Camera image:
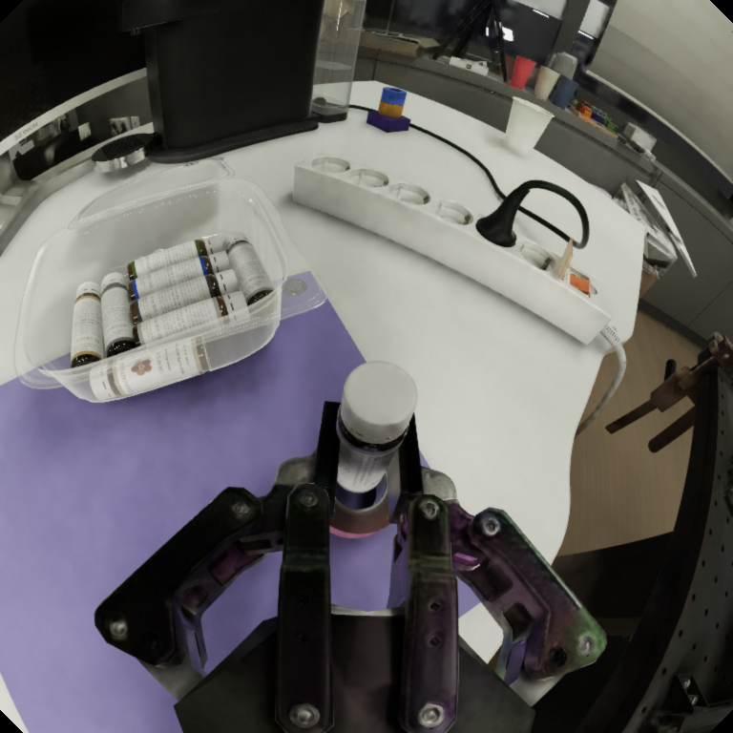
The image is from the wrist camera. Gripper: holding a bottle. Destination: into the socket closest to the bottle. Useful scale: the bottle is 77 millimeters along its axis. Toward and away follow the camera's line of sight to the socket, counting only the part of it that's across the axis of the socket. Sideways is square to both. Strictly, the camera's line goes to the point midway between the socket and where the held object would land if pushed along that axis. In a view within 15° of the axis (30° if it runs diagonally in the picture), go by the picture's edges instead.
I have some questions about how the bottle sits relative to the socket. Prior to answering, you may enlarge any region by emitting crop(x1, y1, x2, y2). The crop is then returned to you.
crop(270, 360, 450, 540)
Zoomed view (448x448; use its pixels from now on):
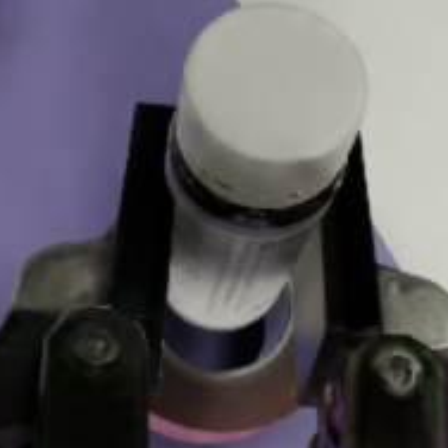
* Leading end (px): (218, 275)
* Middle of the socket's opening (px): (222, 303)
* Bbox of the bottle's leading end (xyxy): [157, 219, 278, 333]
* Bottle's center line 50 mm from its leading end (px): (250, 172)
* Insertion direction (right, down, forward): [-0.16, 0.53, 0.83]
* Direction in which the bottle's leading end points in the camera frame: [-0.11, 0.56, 0.82]
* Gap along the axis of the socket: 0.0024 m
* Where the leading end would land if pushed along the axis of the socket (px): (216, 278)
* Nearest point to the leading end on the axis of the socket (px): (224, 300)

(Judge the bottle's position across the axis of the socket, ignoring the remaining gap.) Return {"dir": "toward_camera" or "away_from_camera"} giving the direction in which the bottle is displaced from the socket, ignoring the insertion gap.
{"dir": "away_from_camera"}

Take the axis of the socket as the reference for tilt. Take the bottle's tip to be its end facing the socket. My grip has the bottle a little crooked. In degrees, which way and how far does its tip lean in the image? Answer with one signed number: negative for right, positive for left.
-3.6°

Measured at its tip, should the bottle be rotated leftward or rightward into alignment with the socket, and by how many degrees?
Leftward, 3.6°
